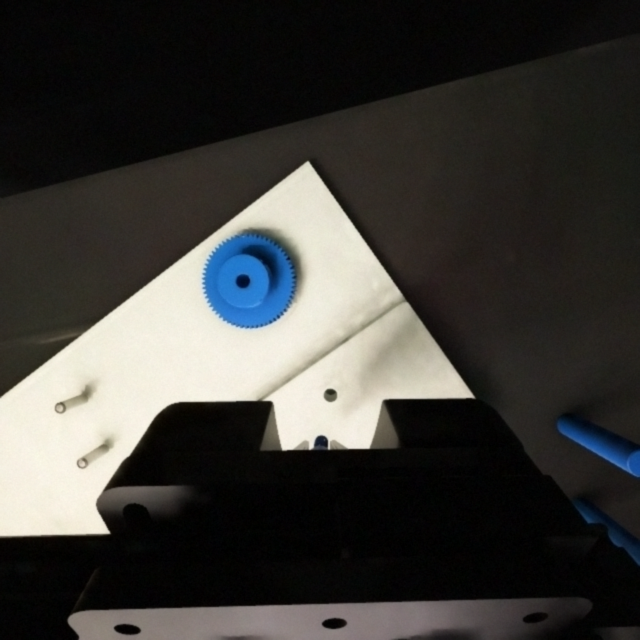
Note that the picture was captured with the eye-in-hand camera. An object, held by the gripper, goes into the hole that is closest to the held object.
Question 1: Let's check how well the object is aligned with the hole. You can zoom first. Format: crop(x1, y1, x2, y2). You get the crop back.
crop(260, 360, 390, 490)
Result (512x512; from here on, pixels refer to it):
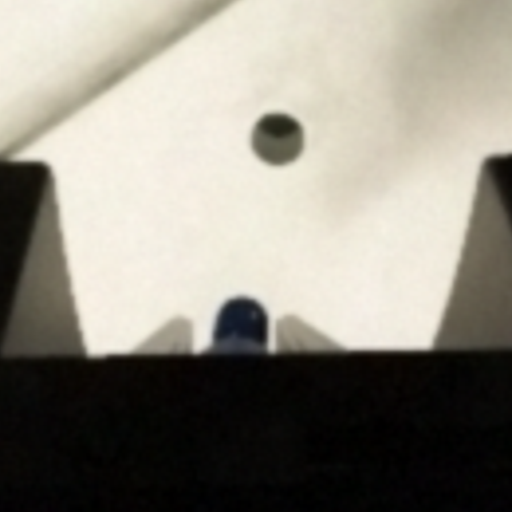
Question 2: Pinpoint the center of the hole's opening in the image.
(277, 139)
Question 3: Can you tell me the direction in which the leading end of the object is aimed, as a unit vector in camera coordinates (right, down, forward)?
[0.04, 0.02, 1.00]
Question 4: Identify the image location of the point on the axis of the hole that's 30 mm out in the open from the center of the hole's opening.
(275, 210)
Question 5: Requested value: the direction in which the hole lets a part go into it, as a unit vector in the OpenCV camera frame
[0.05, -0.07, 1.00]
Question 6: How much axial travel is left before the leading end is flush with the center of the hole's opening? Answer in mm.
19.7 mm
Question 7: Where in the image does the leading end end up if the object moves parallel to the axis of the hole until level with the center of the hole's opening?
(247, 264)
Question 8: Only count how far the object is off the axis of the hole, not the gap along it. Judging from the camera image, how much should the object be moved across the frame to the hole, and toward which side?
3.8 mm toward the right
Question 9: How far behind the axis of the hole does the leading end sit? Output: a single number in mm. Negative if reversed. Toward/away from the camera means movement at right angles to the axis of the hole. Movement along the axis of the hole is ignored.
+21.8
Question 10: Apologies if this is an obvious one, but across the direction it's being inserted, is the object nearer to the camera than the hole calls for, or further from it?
further
